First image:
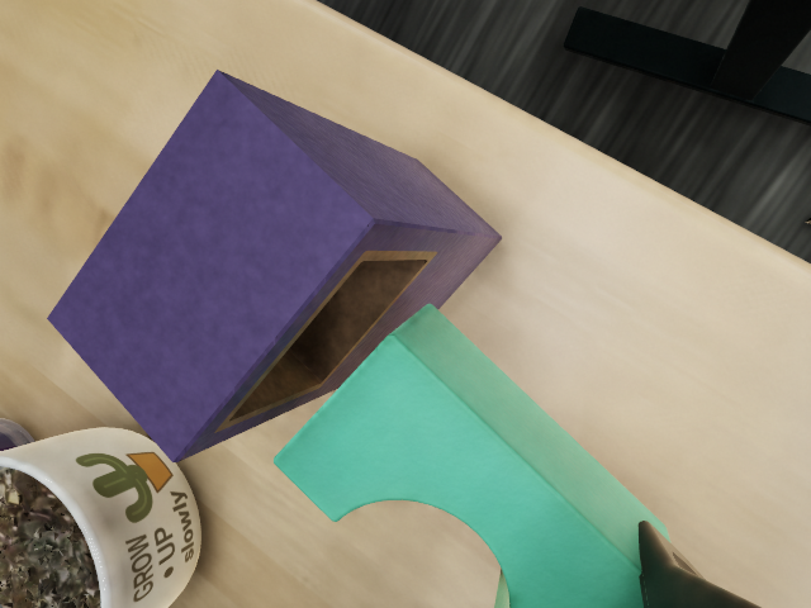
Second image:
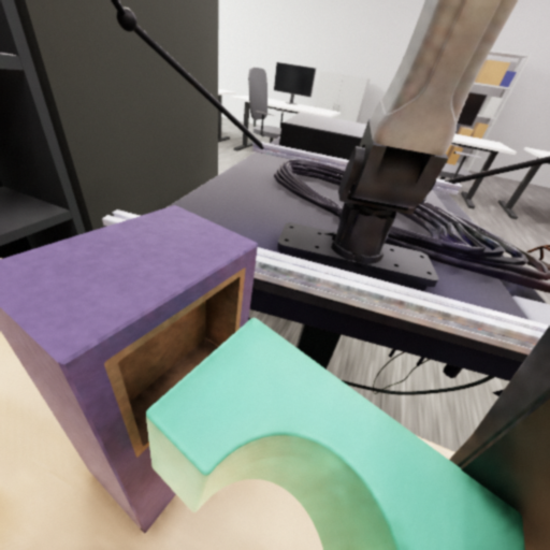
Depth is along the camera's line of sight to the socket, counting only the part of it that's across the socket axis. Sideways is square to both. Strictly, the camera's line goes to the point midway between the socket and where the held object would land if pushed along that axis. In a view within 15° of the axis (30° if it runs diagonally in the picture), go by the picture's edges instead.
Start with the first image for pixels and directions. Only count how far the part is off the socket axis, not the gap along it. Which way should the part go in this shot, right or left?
It should go right.
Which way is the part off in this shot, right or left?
It's off to the left.
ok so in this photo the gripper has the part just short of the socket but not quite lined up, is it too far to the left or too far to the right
too far to the left
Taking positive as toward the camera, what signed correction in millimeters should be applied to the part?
+3.8 mm
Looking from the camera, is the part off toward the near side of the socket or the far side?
Far side
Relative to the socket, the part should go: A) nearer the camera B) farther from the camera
A
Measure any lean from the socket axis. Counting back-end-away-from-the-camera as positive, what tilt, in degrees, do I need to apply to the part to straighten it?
-7 degrees
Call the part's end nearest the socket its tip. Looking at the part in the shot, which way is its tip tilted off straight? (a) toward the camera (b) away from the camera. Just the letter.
a
